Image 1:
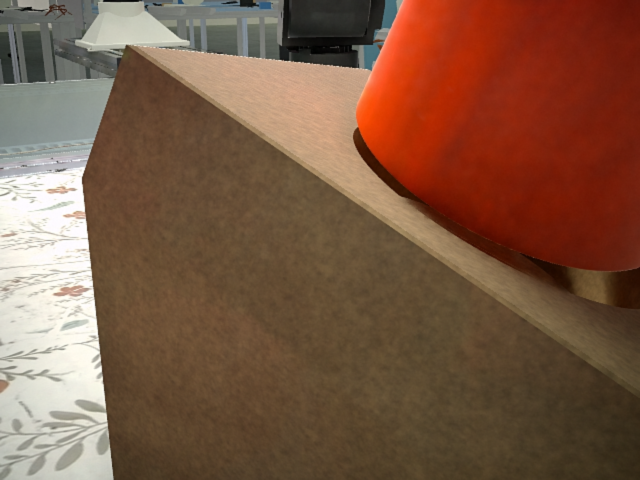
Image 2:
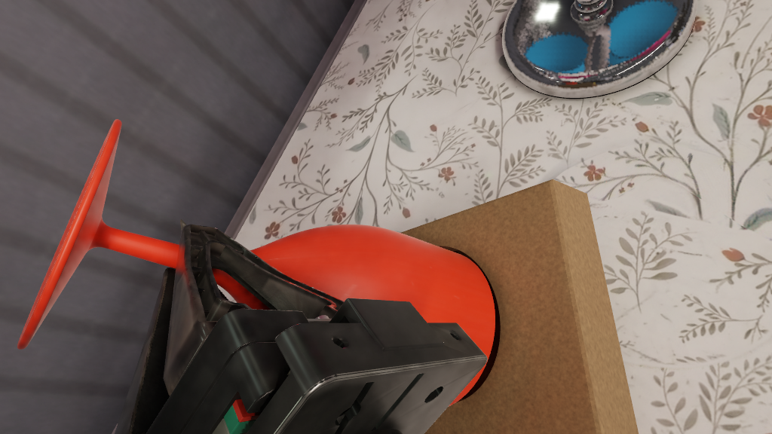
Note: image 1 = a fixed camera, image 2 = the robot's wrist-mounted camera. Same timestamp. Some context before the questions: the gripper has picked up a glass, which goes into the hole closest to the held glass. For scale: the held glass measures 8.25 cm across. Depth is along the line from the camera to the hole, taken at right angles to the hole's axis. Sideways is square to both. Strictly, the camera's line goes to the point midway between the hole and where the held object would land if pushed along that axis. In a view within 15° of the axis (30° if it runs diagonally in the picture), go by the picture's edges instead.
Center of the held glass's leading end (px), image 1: (508, 165)
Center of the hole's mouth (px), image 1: (506, 204)
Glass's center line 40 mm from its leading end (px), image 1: (589, 17)
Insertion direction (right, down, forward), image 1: [-0.41, 0.83, 0.39]
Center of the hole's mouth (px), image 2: (435, 321)
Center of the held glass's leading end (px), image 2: (432, 326)
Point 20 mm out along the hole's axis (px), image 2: (409, 321)
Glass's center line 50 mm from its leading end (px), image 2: (358, 306)
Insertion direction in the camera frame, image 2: [0.75, 0.16, 0.65]
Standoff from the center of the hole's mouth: 8.2 mm
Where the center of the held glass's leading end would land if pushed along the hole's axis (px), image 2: (442, 326)
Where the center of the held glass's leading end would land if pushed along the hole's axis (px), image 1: (492, 192)

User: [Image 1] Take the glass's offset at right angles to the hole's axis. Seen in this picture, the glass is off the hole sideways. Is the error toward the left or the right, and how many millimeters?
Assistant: Toward the left, 4.4 mm

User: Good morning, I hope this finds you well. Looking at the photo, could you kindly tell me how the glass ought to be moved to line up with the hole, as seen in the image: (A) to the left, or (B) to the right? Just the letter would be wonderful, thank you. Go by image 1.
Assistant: B

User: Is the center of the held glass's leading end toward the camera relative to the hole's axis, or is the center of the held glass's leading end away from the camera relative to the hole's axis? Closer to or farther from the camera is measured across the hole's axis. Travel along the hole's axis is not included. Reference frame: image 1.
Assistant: Away

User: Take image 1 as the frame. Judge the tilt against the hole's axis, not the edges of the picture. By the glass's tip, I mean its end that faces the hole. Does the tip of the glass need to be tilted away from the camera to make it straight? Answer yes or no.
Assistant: no

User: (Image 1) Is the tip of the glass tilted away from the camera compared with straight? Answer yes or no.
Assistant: yes

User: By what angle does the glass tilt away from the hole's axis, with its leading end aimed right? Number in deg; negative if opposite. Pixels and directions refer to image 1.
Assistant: 1.4

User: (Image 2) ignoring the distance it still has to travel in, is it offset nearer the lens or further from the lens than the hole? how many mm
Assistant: nearer the lens, 5.5 mm

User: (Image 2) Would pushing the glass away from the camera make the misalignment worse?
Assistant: No

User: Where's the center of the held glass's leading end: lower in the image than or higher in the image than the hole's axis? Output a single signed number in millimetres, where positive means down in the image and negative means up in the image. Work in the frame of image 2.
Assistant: 2.4

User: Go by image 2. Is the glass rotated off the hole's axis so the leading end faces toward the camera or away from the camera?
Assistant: Toward

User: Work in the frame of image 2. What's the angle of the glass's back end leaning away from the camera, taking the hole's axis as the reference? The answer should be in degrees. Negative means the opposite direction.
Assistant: 2.1
